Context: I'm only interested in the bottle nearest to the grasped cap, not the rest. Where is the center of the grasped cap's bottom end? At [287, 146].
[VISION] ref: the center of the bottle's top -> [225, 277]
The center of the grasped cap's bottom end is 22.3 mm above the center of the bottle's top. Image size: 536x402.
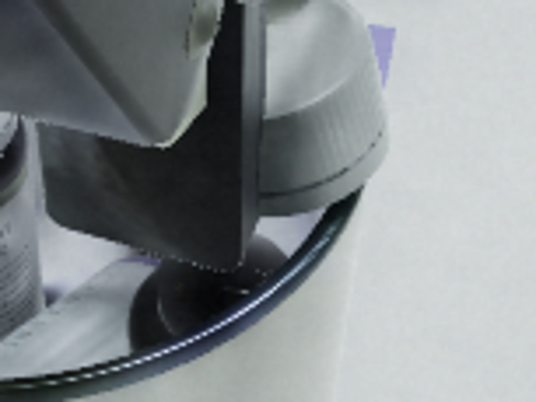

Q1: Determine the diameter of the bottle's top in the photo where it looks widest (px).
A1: 138
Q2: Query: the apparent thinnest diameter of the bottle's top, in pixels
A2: 106
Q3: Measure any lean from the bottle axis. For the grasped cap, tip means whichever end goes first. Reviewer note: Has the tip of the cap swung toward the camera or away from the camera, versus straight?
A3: The tip has swung 2.8° toward the camera.
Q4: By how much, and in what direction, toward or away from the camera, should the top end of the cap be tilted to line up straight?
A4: 2.8° toward the camera
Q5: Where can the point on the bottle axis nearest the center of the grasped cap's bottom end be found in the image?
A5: [231, 147]
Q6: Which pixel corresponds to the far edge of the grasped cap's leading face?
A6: [291, 80]
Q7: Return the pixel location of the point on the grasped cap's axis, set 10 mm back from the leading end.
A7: [268, 76]
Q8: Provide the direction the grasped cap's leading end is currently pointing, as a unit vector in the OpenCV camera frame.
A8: [0.33, 0.70, 0.63]
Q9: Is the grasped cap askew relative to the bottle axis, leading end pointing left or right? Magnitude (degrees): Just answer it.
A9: 14.6 deg right
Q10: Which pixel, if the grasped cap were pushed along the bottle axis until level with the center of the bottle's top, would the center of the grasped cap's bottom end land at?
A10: [275, 277]
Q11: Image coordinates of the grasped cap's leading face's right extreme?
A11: [392, 133]
